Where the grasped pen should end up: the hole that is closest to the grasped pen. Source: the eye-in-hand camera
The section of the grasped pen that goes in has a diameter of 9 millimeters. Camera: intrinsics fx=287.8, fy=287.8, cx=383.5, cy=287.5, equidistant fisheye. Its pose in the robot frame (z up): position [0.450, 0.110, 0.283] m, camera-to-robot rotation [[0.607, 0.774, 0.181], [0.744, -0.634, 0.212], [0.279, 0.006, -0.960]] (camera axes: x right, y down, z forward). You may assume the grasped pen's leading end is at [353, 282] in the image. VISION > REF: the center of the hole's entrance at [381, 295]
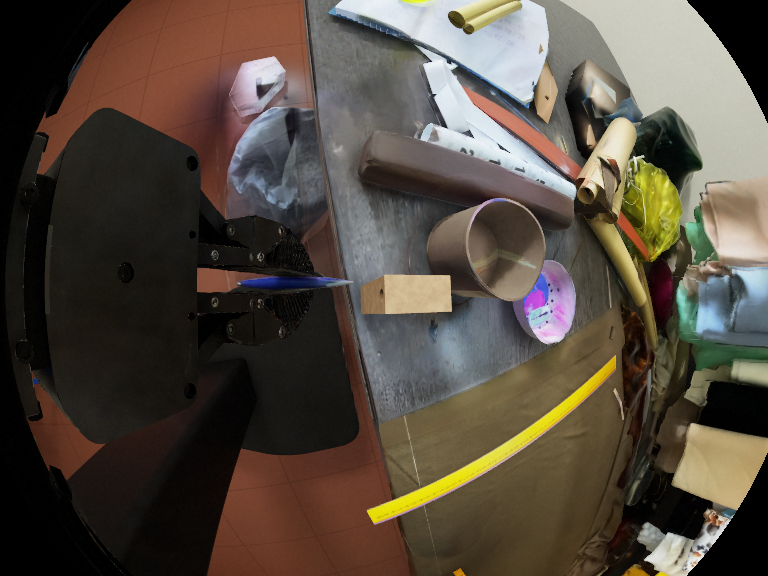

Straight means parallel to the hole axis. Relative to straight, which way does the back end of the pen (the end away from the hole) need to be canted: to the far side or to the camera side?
Camera side
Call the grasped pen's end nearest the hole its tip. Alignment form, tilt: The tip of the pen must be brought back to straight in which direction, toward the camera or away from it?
The tip must be brought back 5° away from the camera.
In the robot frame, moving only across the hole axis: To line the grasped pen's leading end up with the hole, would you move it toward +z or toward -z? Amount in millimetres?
Unclear from this view: somewhere between 12.0 mm -z and 0.0 mm. A closer look or another angle would help.
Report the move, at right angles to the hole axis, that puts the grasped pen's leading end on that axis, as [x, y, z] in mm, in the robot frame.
[7.6, -6.2, -1.7]
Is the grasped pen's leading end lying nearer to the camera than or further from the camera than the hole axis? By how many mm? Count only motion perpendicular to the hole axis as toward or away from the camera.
Can't tell exactly from this view: probably between 8.0 mm nearer and 4.0 mm further. I'd look again from closer, or from another side.
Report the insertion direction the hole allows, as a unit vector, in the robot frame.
[0.63, 0.78, 0.00]
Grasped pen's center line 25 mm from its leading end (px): [318, 282]
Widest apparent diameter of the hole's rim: 14 px
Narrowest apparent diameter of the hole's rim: 4 px
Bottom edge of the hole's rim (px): [381, 302]
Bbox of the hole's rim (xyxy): [379, 288, 383, 302]
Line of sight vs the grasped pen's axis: 85°
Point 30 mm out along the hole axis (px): [341, 295]
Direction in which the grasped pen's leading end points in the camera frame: [0.98, -0.01, 0.19]
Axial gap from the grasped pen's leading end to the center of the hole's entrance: 21.3 mm
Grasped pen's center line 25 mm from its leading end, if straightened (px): [318, 282]
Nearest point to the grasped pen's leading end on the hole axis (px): [353, 295]
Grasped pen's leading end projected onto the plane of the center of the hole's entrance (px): [382, 282]
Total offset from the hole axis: 10.0 mm
